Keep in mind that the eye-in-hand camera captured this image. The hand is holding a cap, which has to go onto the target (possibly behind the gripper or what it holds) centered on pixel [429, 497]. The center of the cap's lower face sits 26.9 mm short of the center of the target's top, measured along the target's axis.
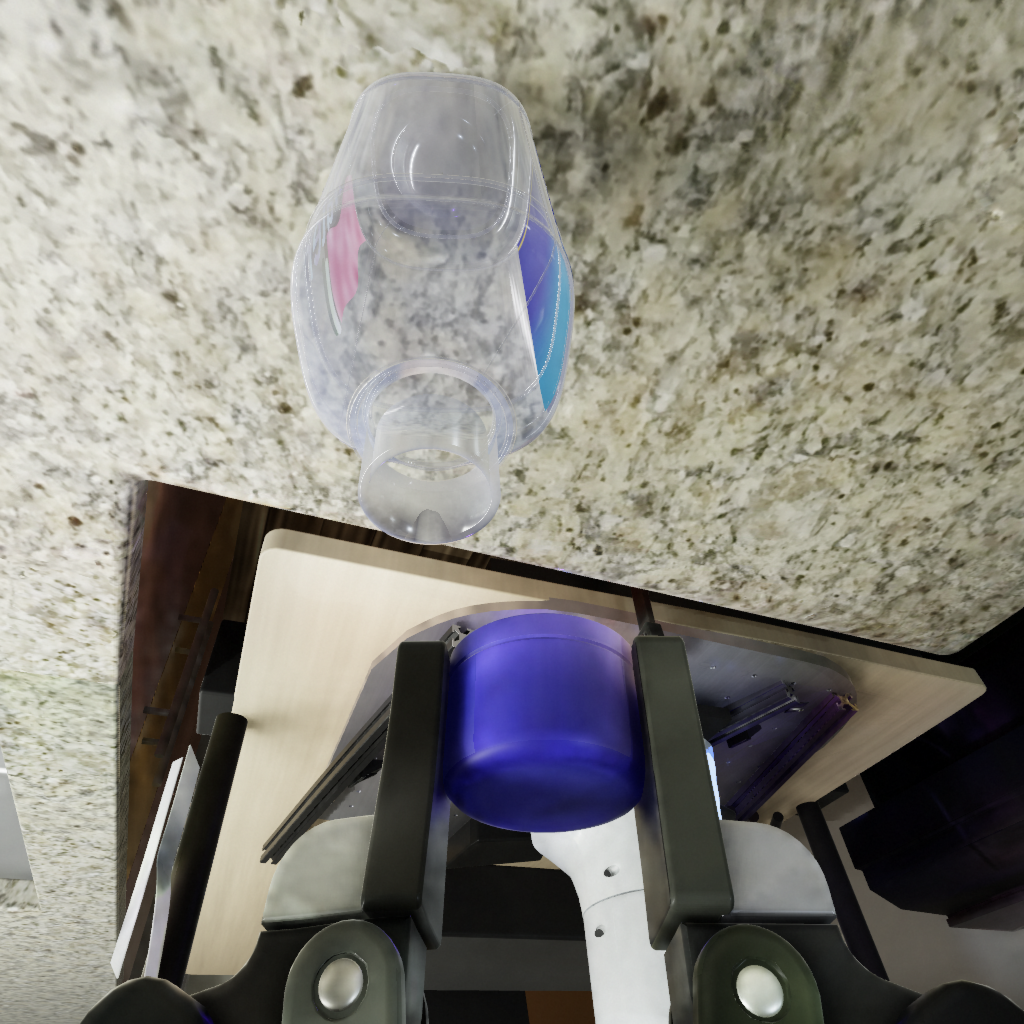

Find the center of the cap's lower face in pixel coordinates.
[542, 668]
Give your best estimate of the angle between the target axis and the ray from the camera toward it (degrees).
43°
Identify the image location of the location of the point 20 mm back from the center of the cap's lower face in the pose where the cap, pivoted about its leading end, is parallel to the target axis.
[554, 789]
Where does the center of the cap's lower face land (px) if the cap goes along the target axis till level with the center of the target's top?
[530, 548]
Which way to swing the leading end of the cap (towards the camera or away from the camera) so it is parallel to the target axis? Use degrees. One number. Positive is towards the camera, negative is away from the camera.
0
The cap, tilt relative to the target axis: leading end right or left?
right
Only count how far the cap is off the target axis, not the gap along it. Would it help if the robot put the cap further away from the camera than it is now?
No
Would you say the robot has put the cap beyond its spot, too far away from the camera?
Yes
